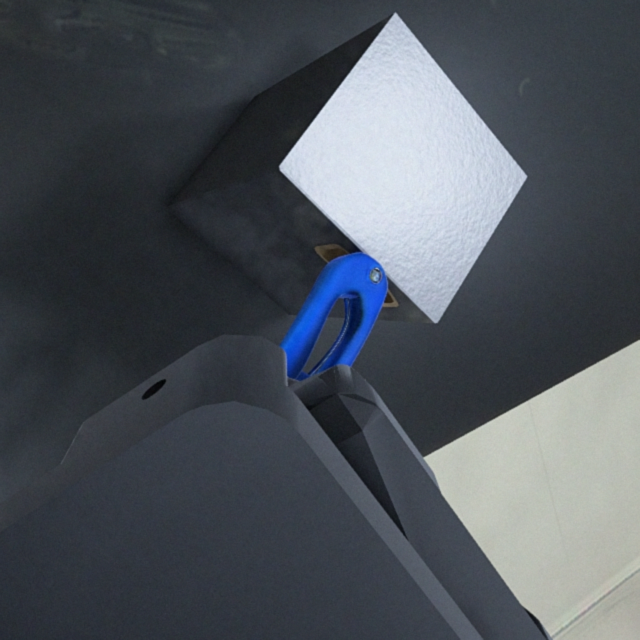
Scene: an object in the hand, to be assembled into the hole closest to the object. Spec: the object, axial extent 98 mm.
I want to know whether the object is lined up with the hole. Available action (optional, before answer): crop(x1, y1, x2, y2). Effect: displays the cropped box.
crop(270, 140, 550, 420)
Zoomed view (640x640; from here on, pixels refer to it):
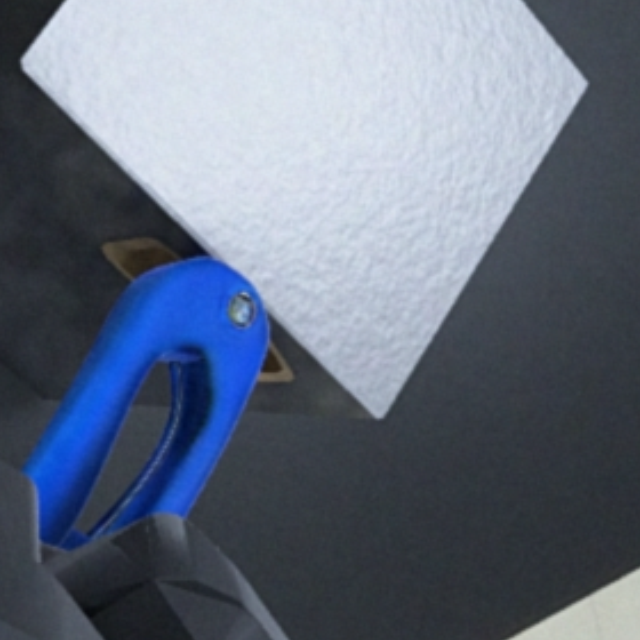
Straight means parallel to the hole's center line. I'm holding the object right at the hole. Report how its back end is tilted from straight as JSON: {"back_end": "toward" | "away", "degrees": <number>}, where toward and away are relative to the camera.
{"back_end": "toward", "degrees": 6}
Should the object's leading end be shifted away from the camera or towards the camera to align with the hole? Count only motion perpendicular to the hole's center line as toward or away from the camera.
away
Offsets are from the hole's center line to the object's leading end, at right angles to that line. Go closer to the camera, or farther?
Farther.
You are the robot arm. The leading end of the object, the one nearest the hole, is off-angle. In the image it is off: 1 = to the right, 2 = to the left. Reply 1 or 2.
2
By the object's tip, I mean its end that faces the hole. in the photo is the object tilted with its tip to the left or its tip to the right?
left
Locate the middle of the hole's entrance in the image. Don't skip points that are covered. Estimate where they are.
[204, 312]
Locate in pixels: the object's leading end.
[226, 278]
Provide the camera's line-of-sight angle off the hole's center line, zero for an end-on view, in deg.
69
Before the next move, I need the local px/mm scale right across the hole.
8.1
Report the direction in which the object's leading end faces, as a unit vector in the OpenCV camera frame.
[0.46, -0.80, 0.38]
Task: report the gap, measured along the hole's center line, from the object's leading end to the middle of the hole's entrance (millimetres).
0.9
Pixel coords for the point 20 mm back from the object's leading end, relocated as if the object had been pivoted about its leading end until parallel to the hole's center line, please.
[132, 417]
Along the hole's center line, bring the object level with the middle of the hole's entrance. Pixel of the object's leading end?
[230, 272]
